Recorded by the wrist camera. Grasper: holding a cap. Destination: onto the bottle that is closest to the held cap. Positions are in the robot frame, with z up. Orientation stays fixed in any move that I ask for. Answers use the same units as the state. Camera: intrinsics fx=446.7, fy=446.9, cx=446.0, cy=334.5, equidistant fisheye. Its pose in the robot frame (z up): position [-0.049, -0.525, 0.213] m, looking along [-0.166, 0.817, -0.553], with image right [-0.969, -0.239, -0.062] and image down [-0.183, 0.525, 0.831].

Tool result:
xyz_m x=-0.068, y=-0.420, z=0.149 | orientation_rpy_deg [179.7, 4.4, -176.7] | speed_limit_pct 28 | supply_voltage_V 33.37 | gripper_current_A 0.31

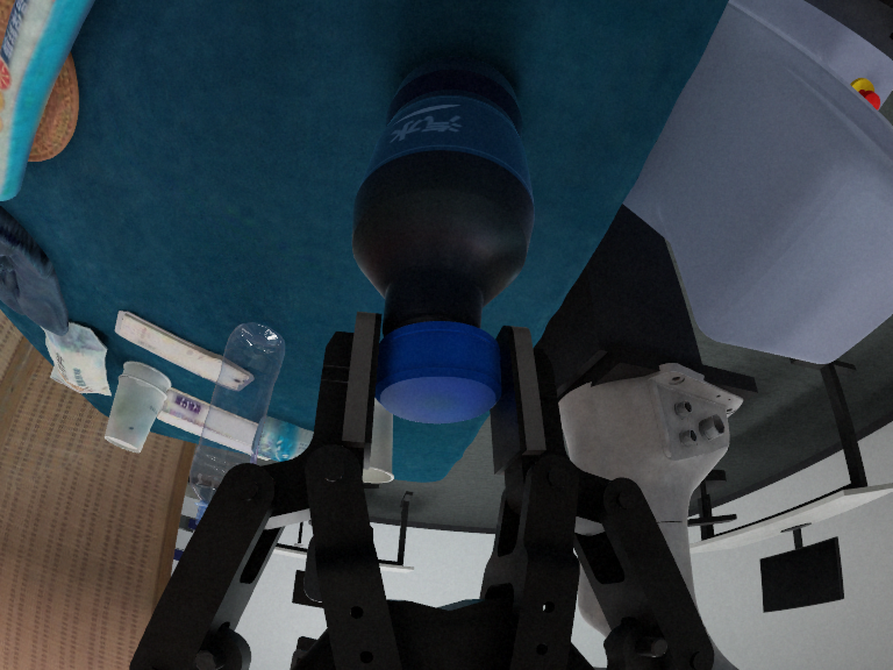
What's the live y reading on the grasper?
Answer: -0.420 m
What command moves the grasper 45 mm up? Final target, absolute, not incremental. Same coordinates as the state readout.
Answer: x=-0.068, y=-0.420, z=0.194
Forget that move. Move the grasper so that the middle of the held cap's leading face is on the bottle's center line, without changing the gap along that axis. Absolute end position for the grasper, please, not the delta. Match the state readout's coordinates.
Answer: x=-0.065, y=-0.421, z=0.149
